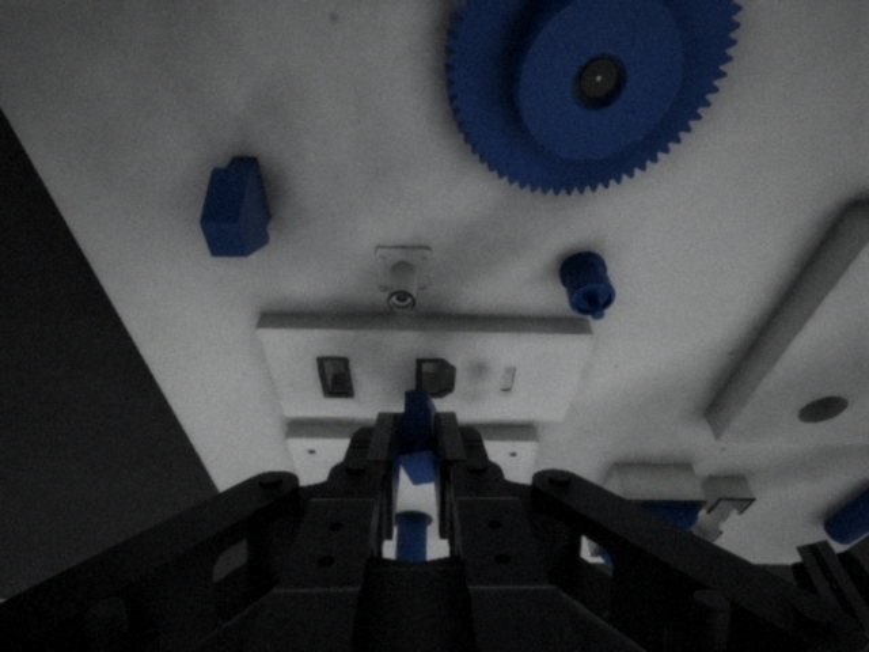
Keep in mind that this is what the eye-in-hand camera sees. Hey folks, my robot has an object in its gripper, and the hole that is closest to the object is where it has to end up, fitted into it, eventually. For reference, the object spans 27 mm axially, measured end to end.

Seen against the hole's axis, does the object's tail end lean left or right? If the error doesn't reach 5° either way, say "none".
none

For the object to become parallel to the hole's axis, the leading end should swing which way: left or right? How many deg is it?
right, 1°

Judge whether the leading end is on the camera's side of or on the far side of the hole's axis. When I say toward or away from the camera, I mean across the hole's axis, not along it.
far side

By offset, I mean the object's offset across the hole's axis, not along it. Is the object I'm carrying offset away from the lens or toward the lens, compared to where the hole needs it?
It's offset away from the lens.
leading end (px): [421, 402]
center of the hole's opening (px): [435, 379]
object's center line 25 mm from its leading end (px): [422, 464]
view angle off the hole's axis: 50°
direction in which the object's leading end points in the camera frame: [-0.02, -0.72, 0.70]
